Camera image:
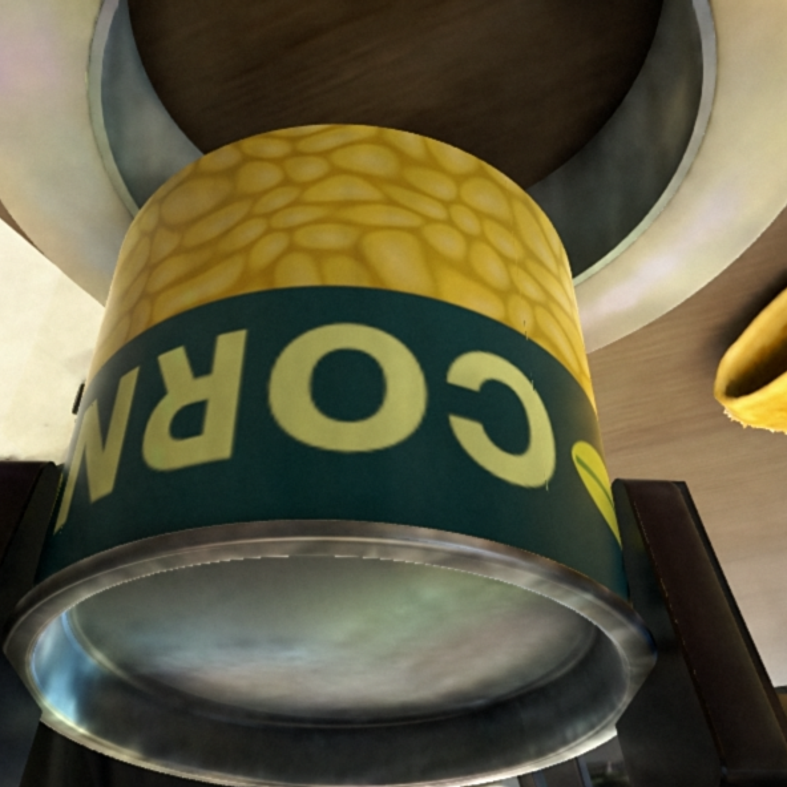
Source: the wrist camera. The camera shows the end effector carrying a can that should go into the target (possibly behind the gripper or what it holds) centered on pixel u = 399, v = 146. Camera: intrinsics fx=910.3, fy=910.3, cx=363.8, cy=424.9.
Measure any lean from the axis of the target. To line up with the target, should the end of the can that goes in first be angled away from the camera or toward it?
toward

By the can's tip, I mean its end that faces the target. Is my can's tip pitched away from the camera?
Yes.

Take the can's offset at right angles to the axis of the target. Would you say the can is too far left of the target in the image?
Yes

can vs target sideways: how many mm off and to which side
8 mm, left

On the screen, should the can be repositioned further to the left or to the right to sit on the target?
It should be repositioned further to the right.

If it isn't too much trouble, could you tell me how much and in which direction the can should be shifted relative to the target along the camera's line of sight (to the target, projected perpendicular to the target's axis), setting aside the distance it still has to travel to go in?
19 mm toward the camera

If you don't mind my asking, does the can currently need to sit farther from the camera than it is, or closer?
closer

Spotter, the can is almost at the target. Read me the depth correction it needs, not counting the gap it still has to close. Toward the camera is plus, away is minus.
+19 mm
